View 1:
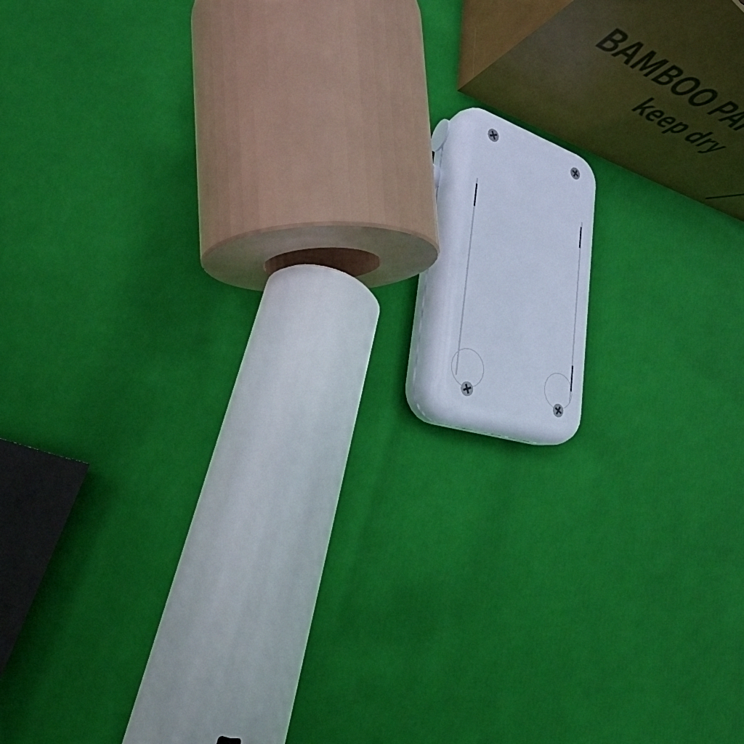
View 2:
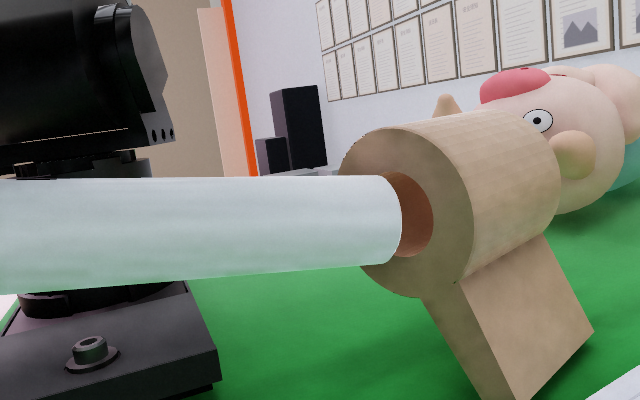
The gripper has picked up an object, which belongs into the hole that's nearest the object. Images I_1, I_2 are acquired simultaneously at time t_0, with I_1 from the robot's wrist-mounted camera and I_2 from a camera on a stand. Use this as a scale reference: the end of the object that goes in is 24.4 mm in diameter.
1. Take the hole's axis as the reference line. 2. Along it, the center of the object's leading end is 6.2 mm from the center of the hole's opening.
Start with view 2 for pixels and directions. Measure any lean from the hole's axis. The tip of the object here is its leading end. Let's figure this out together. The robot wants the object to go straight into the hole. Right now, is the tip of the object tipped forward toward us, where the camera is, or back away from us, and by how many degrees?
Forward toward us, 18 degrees.

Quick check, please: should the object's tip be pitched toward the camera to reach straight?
No
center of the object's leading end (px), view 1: (324, 294)
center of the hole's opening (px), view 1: (322, 265)
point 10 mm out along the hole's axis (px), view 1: (325, 311)
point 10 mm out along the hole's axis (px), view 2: (373, 223)
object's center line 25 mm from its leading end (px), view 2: (296, 223)
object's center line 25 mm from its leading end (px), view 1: (295, 401)
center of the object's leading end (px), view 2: (382, 219)
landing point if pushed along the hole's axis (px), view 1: (323, 265)
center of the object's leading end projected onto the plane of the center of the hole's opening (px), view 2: (396, 214)
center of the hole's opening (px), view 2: (396, 214)

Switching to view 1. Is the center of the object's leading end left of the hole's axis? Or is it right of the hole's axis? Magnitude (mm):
0.1 mm right
